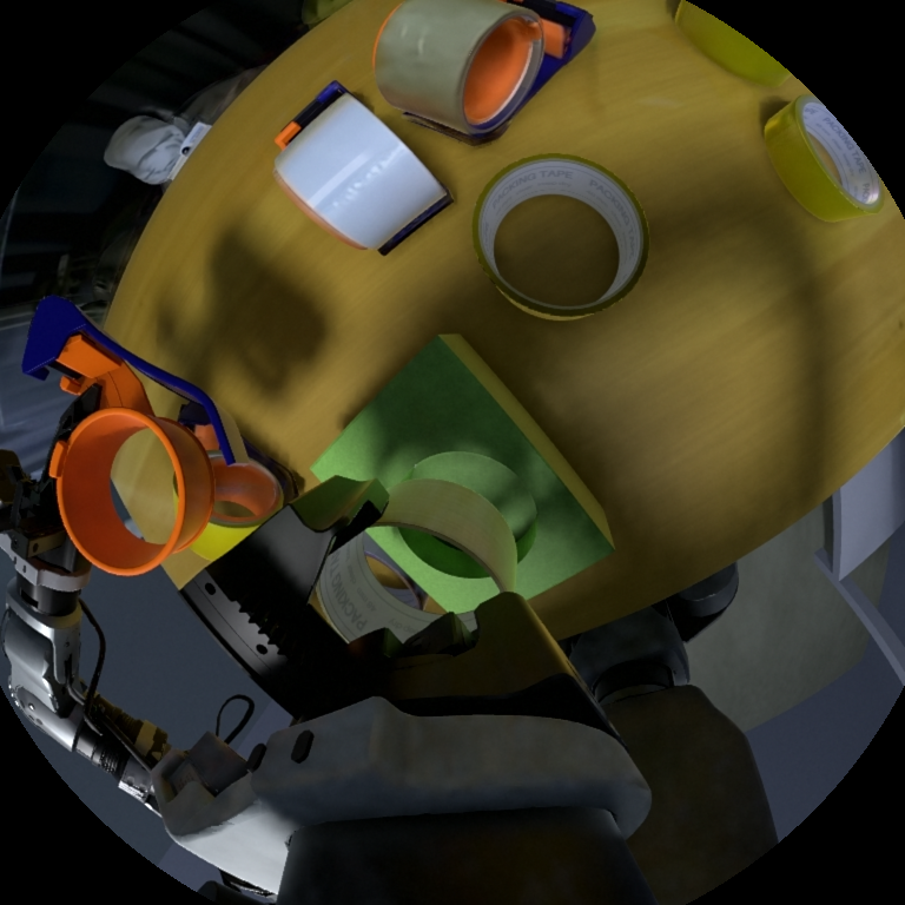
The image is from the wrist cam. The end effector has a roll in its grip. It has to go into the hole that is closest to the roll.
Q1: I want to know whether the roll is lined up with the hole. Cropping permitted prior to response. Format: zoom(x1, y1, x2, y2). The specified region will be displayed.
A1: zoom(300, 330, 590, 620)
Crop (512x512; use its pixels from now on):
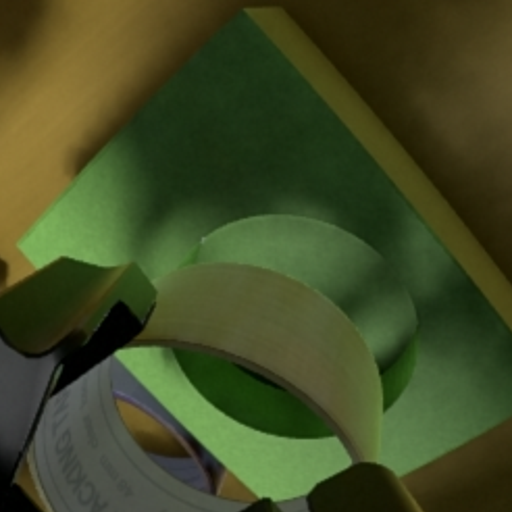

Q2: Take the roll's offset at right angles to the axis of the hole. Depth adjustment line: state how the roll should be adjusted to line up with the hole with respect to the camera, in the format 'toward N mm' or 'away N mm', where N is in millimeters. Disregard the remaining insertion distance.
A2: toward 5.2 mm

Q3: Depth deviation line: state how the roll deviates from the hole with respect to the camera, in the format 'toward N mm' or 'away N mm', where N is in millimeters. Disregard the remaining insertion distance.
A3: away 5.2 mm

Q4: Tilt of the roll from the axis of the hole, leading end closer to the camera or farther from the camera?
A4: Farther

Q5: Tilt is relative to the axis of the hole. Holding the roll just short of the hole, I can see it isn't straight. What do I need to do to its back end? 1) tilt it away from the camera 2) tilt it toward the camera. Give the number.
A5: 1

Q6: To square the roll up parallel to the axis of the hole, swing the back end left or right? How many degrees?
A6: 1 degree left
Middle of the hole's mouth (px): (287, 338)
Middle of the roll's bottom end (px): (236, 398)
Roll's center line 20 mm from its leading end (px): (217, 438)
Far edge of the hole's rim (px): (246, 426)
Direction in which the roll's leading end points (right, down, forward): [0.19, -0.25, 0.95]
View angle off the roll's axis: 34 degrees
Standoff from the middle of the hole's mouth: 3.07 cm
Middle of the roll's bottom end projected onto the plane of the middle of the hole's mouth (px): (263, 342)
